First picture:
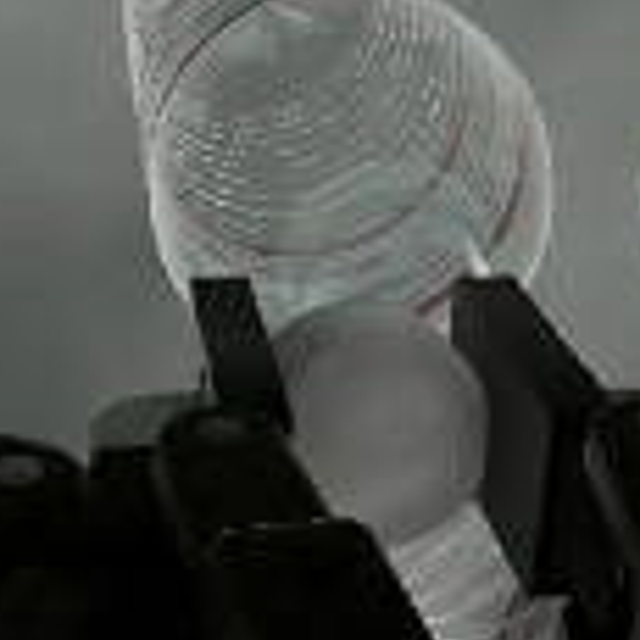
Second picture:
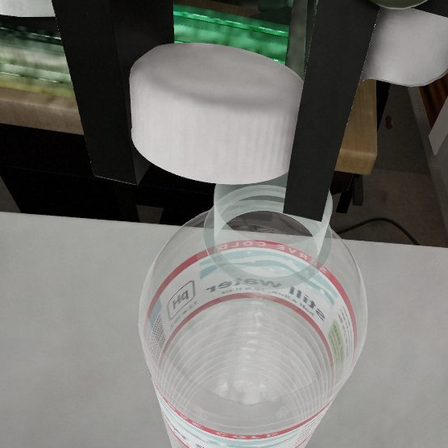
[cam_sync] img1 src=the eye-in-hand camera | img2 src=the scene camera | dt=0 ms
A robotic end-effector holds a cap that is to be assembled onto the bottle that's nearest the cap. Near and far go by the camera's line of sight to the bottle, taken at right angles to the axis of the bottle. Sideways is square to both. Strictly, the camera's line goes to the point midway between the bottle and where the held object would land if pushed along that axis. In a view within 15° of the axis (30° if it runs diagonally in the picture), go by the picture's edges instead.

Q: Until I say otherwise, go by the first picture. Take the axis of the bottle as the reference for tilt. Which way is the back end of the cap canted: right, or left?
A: It's canted right.
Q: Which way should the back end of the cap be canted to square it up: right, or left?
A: It should be canted left.
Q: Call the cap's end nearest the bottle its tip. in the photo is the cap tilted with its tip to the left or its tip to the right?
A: left
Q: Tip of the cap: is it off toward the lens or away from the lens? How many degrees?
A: Away from the lens, 11°
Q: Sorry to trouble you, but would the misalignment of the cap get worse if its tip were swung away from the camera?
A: Yes
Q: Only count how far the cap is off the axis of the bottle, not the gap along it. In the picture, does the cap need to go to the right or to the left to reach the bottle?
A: It needs to go to the right.
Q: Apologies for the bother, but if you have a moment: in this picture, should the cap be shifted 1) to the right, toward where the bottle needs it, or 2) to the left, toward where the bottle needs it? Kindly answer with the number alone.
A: 1
